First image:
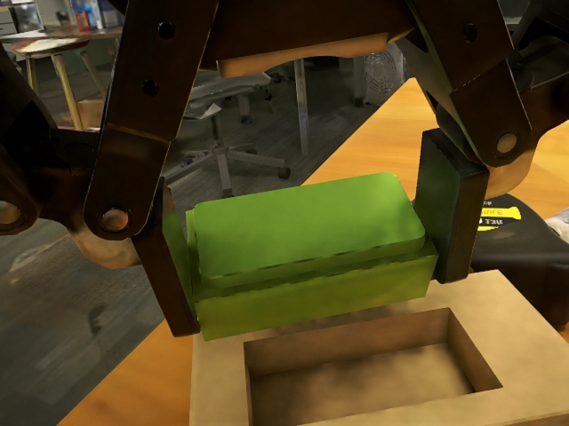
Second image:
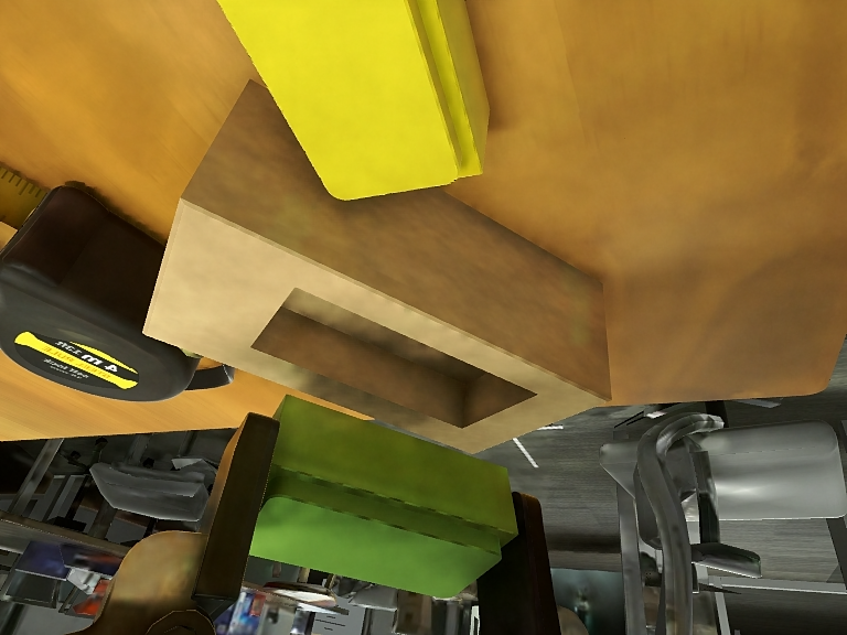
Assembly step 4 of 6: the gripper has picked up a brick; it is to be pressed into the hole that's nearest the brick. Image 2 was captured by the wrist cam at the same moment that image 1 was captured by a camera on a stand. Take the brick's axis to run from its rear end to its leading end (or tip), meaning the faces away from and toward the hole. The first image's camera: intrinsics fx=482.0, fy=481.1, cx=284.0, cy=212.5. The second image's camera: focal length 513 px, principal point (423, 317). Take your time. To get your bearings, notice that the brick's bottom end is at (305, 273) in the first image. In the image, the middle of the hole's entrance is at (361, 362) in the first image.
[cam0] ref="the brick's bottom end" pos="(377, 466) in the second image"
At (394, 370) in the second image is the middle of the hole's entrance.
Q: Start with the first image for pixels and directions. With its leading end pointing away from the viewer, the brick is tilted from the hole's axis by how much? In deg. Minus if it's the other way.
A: 19
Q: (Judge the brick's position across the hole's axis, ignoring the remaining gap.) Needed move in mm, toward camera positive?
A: 20.7 mm
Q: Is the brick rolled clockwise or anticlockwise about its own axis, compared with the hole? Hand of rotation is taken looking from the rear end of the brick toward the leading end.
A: anticlockwise
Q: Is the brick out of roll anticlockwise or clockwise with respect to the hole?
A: anticlockwise
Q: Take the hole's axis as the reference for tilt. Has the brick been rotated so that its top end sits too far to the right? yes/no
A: yes
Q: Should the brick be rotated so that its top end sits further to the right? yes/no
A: no
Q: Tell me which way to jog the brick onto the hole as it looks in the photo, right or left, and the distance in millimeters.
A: Right, 14.5 millimeters
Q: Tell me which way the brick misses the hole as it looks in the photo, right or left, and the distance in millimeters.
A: Left, 14.5 millimeters
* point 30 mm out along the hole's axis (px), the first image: (359, 273)
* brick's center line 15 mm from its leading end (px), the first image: (305, 241)
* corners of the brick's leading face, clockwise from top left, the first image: (194, 253), (387, 218), (426, 296), (204, 342)
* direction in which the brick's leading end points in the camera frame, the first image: [0.03, 0.68, 0.73]
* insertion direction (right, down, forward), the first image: [0.10, 0.88, 0.47]
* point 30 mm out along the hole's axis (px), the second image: (370, 492)
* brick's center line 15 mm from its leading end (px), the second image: (374, 518)
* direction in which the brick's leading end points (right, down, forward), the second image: [-0.03, -0.62, 0.78]
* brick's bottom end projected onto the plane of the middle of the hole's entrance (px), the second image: (387, 411)
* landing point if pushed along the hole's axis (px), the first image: (309, 315)
